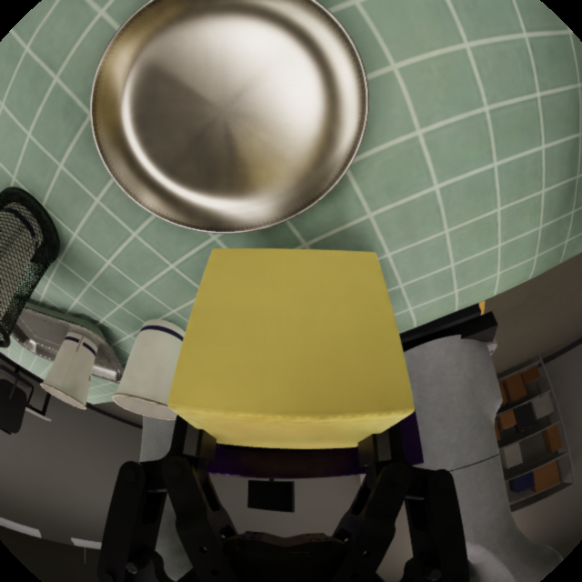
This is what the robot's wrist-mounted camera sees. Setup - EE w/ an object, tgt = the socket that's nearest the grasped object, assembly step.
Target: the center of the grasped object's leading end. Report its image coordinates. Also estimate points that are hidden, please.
[288, 388]
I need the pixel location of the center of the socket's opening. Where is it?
[283, 393]
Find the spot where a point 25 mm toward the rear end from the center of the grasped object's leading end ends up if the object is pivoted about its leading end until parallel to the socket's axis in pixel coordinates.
[286, 370]
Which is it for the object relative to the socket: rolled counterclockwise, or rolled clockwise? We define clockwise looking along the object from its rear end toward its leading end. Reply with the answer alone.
clockwise
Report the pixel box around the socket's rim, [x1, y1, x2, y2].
[217, 340, 351, 448]
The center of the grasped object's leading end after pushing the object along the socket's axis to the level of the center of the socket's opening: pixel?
[289, 393]
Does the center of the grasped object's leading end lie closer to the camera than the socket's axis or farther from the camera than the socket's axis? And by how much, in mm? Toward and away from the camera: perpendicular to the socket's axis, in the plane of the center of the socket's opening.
0.9 mm closer
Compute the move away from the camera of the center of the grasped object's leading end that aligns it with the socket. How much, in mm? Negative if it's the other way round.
0.9
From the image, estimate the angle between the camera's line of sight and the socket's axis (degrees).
19
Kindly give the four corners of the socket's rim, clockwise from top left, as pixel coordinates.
[229, 343], [340, 340], [351, 447], [217, 448]
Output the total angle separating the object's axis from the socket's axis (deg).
4
